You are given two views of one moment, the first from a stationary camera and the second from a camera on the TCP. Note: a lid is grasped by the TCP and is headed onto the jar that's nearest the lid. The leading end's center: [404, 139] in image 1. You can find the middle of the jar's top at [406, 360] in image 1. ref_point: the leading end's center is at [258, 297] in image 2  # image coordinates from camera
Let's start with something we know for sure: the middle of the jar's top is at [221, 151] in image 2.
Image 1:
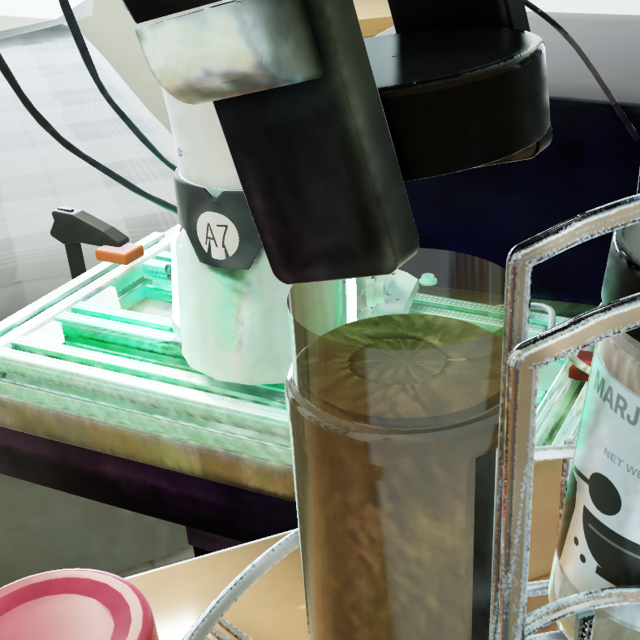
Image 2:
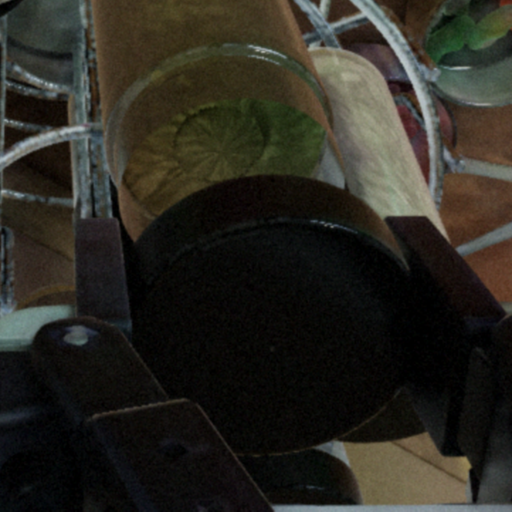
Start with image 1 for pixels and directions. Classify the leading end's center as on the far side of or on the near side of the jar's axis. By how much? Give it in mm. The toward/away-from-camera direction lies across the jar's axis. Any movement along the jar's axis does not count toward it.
near side, 0.1 mm
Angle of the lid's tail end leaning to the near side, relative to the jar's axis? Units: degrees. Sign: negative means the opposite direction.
-2
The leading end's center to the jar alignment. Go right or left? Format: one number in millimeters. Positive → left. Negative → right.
0.4
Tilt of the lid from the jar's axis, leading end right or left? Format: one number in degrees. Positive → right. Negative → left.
6
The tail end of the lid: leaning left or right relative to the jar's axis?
left
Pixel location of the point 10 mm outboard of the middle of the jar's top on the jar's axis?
[405, 308]
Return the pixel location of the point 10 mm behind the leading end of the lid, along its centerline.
[395, 73]
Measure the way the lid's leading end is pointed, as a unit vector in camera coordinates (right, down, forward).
[0.13, 0.87, 0.48]
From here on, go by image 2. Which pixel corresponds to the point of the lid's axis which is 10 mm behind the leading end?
[269, 338]
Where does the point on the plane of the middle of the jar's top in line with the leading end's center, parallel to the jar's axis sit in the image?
[221, 153]
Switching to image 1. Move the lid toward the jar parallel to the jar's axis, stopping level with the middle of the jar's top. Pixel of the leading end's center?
[409, 360]
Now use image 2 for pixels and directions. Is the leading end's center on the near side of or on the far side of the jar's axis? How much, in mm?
far side, 0.4 mm
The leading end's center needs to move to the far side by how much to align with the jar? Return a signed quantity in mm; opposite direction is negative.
-0.4
